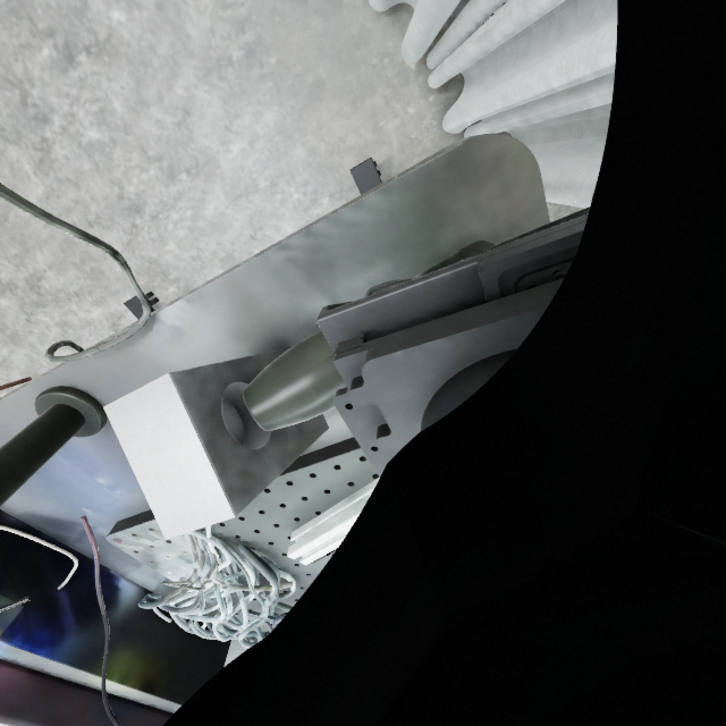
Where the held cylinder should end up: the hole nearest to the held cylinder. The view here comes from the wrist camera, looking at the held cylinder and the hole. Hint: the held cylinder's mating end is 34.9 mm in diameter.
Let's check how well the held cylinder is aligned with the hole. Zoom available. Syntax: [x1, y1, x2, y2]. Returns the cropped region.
[160, 320, 350, 510]
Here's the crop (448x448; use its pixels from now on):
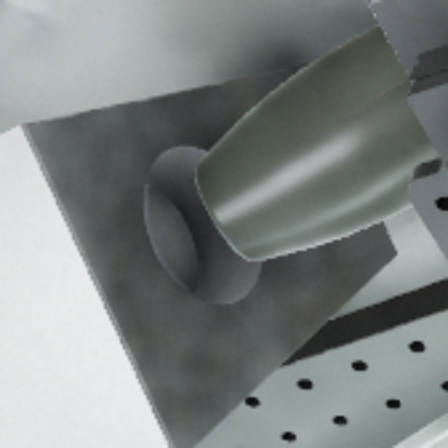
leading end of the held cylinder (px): (223, 214)
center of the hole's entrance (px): (208, 223)
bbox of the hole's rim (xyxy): [143, 146, 262, 304]
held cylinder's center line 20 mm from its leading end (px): (304, 167)
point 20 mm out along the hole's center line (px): (281, 191)
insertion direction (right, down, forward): [-0.88, 0.38, 0.29]
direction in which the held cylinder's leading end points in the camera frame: [-0.86, 0.50, -0.10]
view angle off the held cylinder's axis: 76°
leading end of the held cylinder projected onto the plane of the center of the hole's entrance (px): (206, 221)
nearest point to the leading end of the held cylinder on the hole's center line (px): (225, 215)

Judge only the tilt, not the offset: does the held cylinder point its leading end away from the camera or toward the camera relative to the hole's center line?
toward

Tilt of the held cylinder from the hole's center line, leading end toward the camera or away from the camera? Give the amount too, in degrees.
23° toward

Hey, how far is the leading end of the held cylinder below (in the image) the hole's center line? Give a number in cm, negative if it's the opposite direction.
-0.04

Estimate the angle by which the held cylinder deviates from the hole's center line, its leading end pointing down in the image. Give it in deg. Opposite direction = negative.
7

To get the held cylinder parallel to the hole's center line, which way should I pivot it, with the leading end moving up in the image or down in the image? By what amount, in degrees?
7° up
